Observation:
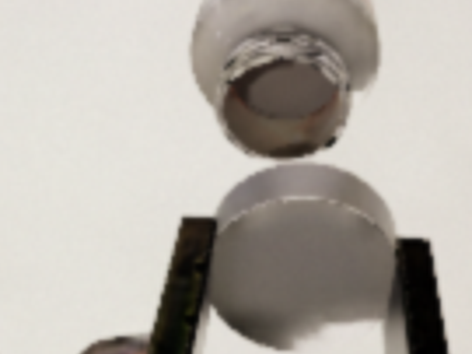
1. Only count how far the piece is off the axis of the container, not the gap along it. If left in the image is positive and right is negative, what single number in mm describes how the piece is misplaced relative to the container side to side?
-5.7 mm

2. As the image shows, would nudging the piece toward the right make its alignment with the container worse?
Yes

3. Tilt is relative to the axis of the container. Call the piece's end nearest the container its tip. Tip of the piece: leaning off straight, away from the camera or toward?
Away

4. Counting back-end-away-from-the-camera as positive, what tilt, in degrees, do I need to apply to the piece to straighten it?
5 degrees

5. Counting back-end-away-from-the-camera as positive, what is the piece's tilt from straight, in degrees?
-5 degrees

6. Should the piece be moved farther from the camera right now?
No

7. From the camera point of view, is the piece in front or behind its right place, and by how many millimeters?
Behind, 2.3 mm
